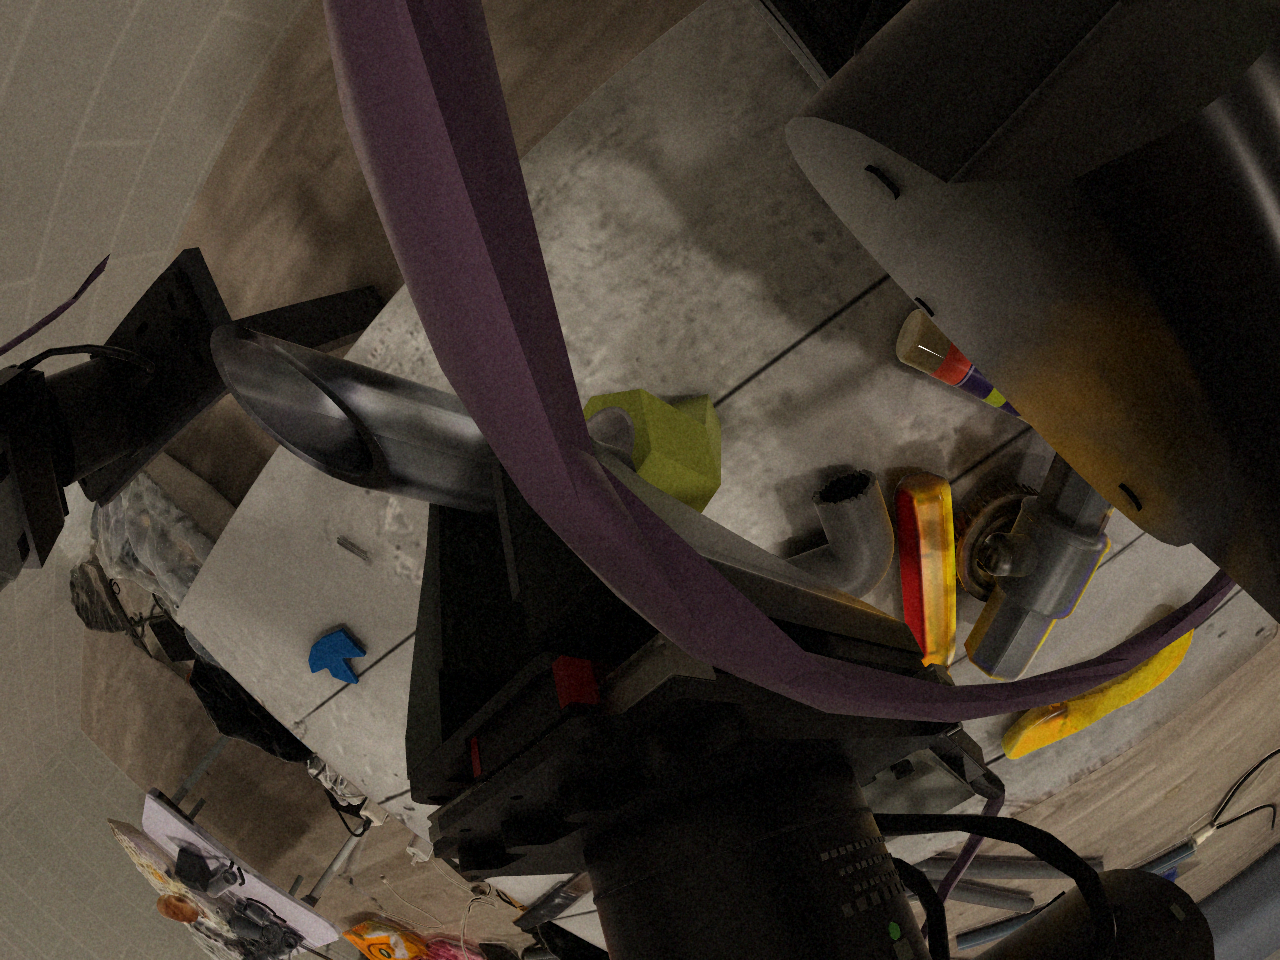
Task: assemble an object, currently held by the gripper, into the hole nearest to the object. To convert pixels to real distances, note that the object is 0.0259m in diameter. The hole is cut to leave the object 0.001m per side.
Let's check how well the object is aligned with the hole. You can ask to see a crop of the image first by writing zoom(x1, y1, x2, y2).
zoom(250, 150, 720, 620)
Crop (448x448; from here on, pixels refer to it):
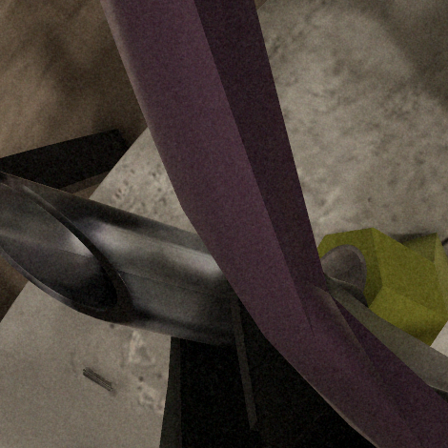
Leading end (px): (338, 325)
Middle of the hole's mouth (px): (332, 288)
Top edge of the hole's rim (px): (349, 249)
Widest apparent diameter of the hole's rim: 85 px
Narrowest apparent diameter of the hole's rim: 50 px
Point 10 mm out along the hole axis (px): (309, 277)
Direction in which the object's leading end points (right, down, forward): [0.71, 0.21, 0.68]
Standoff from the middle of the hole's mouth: 5.8 mm
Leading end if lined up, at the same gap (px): (319, 282)
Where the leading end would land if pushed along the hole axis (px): (352, 331)
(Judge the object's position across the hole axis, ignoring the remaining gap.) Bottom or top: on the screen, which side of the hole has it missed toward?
bottom
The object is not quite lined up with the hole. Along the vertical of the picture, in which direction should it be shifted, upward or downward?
Upward
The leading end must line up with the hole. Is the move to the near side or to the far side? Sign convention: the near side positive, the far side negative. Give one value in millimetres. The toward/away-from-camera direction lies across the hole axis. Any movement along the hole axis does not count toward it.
-18.4
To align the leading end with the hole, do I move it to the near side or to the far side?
Far side
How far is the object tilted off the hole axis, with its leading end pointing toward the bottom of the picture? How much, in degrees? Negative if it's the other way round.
-5.9
